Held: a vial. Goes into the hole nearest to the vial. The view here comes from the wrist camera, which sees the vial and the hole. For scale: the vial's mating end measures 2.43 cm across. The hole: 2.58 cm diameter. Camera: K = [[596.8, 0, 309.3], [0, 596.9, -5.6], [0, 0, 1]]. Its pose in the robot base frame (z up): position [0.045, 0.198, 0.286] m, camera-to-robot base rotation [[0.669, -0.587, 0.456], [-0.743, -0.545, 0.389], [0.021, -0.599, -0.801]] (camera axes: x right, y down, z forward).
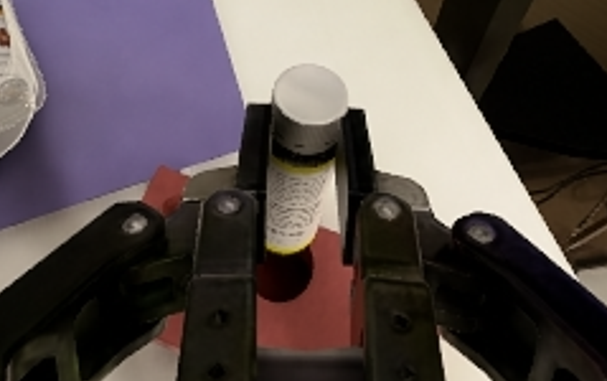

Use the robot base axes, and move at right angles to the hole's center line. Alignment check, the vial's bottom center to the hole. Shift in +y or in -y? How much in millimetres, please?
-y, 5.3 mm

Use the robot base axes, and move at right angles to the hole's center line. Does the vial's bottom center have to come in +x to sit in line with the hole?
No

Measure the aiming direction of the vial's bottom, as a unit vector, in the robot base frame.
[-0.19, -0.03, -0.98]

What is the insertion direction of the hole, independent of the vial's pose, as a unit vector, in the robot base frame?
[0.00, 0.00, -1.00]

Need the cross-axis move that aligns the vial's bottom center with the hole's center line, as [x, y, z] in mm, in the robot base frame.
[-8.1, -5.3, 0.0]

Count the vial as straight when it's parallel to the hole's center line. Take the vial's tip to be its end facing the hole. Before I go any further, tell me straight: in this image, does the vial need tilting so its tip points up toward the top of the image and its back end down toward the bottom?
Yes

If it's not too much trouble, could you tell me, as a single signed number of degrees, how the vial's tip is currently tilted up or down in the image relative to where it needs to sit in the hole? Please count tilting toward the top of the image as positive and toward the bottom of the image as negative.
-9.3°

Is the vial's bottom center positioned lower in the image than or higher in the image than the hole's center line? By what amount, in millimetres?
Higher, 9.5 mm

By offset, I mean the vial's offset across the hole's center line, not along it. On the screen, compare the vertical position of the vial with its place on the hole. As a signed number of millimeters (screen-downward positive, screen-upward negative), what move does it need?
+9.5 mm
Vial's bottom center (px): (284, 223)
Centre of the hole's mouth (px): (280, 265)
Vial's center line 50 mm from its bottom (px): (299, 149)
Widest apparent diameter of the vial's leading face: 65 px
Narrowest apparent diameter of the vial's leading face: 63 px
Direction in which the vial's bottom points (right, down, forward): [-0.12, 0.72, 0.69]

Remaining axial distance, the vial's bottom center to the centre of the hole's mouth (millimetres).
Hard to tell when looking along the axis: probably 13 to 39 mm. A look from the side would settle it.
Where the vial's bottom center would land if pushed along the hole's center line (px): (284, 238)
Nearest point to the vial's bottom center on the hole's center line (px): (279, 251)
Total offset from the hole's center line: 9.7 mm
